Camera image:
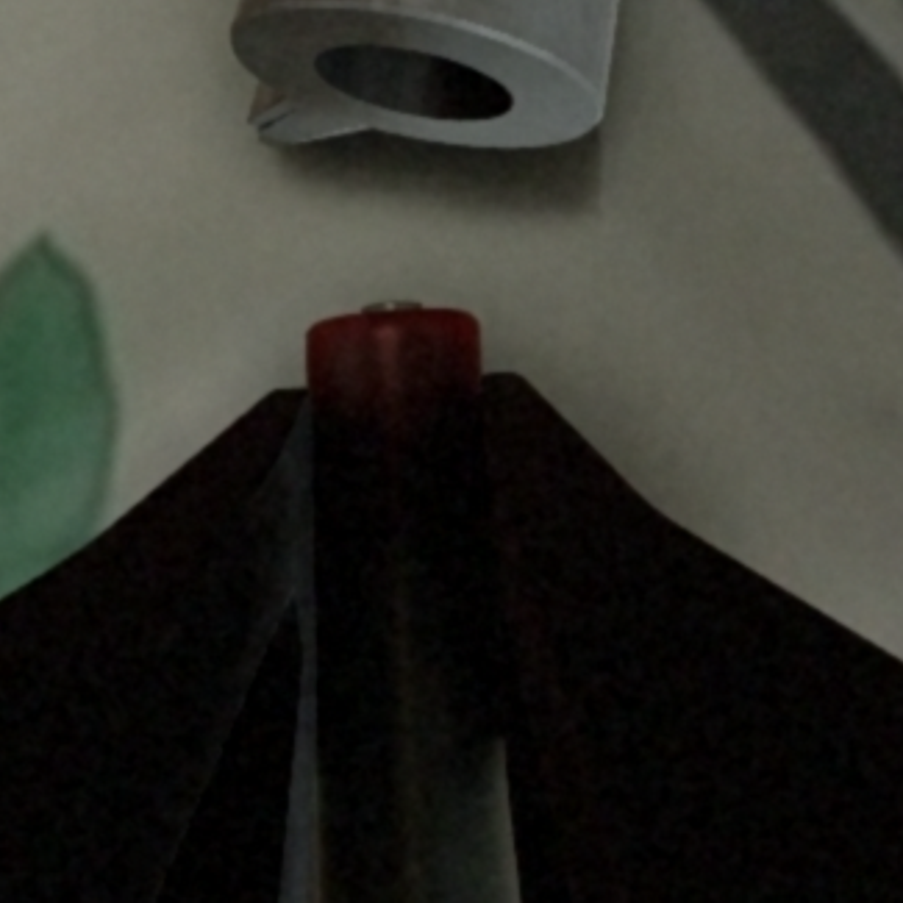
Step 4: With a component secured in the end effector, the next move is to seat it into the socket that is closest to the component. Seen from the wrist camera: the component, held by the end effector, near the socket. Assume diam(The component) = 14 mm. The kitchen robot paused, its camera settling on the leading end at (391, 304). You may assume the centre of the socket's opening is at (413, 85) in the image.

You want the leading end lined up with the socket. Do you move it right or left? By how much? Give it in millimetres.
left, 2.0 mm
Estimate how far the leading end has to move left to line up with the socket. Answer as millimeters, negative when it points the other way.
2.0
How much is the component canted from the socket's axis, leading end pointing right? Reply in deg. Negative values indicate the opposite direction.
-15.2
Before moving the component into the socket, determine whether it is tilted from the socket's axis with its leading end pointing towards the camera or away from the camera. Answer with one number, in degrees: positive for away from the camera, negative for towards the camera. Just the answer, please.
-1.1
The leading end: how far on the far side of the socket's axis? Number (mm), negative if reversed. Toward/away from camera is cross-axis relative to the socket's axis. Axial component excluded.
-0.6
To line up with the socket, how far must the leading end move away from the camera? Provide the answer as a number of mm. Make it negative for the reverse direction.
0.6
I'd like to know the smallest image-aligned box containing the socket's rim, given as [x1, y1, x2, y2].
[313, 45, 513, 120]
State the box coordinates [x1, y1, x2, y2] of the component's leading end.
[308, 291, 473, 316]
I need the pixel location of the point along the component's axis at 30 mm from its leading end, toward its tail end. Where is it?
(414, 753)
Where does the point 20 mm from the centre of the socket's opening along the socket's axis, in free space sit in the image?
(363, 319)
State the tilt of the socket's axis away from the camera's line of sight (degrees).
72.2°
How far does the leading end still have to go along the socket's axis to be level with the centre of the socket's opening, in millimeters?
18.5 mm
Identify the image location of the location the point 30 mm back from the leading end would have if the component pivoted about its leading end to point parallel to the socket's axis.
(301, 747)
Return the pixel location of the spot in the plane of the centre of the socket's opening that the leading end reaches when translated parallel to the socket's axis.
(435, 87)
